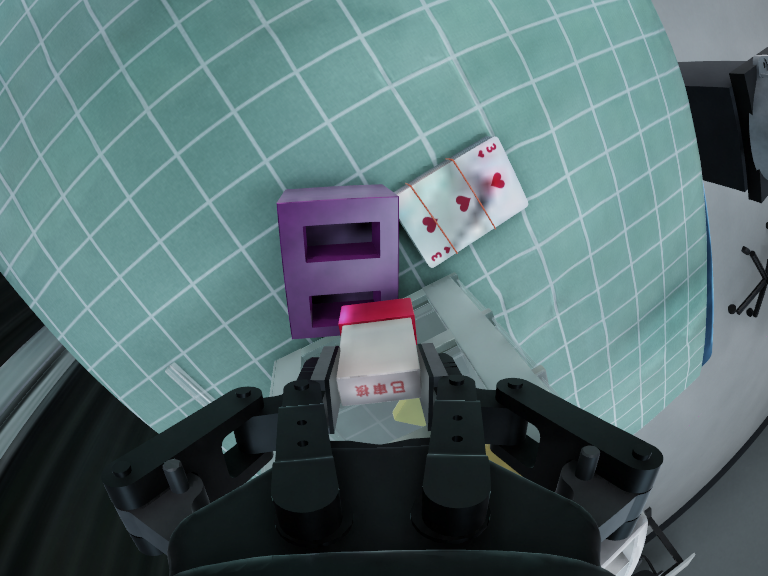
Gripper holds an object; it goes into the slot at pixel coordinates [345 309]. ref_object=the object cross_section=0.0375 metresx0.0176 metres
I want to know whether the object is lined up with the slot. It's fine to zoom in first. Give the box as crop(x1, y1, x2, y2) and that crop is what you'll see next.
crop(280, 230, 500, 450)
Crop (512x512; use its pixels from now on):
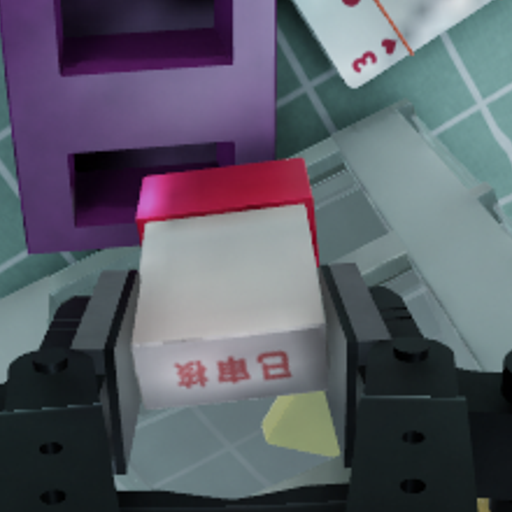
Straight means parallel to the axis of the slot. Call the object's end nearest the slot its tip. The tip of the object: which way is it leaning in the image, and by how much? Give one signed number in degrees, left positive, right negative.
-8°
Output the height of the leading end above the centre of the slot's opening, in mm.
7.9 mm
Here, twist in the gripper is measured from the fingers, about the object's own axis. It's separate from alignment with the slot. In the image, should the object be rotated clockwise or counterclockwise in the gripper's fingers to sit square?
clockwise
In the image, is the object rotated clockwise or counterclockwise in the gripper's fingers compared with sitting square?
counterclockwise
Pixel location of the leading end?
x=227, y=199
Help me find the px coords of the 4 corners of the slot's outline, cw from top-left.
x=66, y=153, x=234, y=140, x=235, y=214, x=74, y=227
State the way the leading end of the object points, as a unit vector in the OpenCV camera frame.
[-0.03, -0.39, 0.92]
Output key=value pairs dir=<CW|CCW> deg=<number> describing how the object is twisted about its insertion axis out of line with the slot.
dir=CCW deg=7
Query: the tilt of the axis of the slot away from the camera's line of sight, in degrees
27 degrees
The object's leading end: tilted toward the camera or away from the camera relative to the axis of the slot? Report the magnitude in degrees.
away, 2 degrees
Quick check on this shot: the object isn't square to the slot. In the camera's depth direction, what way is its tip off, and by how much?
Away from the camera, 2°
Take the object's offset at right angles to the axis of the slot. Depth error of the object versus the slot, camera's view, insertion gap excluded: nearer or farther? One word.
farther
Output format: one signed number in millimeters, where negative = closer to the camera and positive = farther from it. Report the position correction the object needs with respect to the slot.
-4.7
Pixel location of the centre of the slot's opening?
x=153, y=184
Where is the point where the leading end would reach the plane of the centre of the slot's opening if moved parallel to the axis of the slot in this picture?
x=222, y=184
